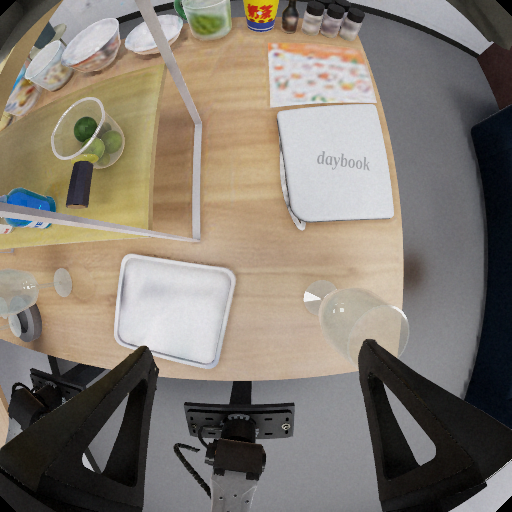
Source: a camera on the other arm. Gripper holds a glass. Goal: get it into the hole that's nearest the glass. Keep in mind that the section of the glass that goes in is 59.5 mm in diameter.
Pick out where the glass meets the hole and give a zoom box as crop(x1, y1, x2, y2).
crop(0, 280, 100, 380)
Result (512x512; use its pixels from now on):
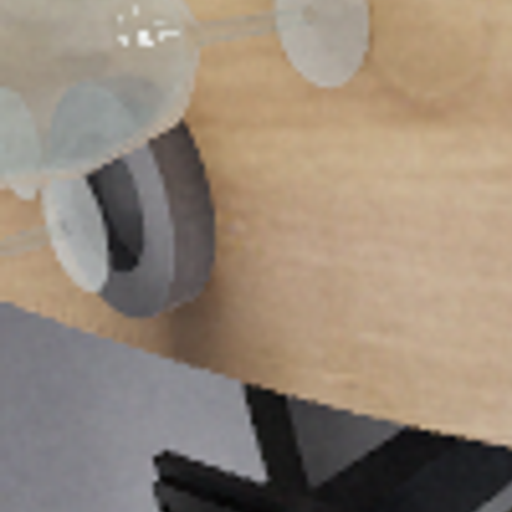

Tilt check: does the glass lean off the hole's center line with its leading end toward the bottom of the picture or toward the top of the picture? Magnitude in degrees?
0 degrees

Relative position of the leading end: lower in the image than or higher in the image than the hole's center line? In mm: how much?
Unclear from this view: probably between 1.0 mm lower and 11.0 mm lower. A closer look or another angle would help.

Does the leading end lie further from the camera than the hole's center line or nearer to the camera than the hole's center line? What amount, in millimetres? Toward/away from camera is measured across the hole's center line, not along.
Hard to tell from this view: somewhere between 12.0 mm nearer and 10.0 mm further. I'd look again from closer, or from another side.
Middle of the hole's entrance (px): (105,202)
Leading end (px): (74,226)
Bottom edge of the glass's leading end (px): (95,291)
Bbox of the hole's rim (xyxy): [70, 131, 144, 273]
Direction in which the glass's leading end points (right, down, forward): [0.02, -0.02, 1.00]
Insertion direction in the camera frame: [0.00, -0.02, 1.00]
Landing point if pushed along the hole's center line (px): (112,214)
